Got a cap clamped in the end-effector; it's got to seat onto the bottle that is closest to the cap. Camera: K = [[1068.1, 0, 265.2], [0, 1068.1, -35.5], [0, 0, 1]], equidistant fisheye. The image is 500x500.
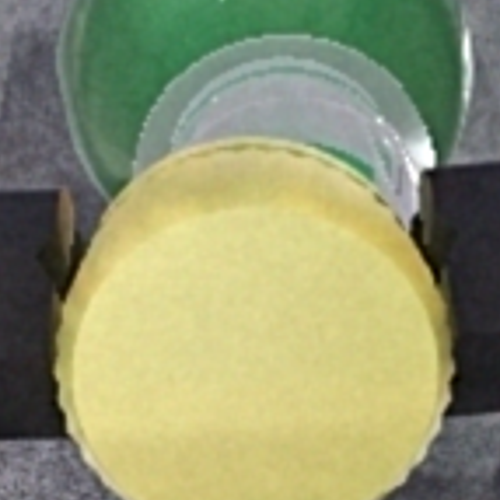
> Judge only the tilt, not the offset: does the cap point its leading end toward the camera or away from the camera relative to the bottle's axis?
Away

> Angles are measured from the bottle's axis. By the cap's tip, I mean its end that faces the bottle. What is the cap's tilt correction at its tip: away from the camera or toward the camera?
The tip needs 10° toward the camera.

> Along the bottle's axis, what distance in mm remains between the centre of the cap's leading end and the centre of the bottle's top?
4.7 mm

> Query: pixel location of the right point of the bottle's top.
[430, 233]

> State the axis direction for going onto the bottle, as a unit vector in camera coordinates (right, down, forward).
[-0.04, -0.17, 0.98]

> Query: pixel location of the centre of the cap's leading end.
[250, 304]

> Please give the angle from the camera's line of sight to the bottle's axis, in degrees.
25°

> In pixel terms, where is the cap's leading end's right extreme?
[419, 283]

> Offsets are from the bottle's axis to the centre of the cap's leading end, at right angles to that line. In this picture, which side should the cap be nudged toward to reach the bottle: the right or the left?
It should be nudged toward the right.

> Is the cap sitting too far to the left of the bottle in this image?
Yes

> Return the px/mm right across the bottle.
10.7

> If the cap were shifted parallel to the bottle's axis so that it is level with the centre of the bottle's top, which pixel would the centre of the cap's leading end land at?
[249, 281]

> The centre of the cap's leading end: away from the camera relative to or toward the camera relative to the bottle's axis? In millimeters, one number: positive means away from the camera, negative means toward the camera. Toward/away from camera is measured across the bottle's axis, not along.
+2.7

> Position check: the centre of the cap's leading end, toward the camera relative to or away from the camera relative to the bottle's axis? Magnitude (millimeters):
Away, 2.7 mm

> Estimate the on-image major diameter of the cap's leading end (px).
340 px

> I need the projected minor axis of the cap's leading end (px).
317 px

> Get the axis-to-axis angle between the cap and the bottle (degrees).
10°

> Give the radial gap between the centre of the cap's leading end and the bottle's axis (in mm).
5.4 mm
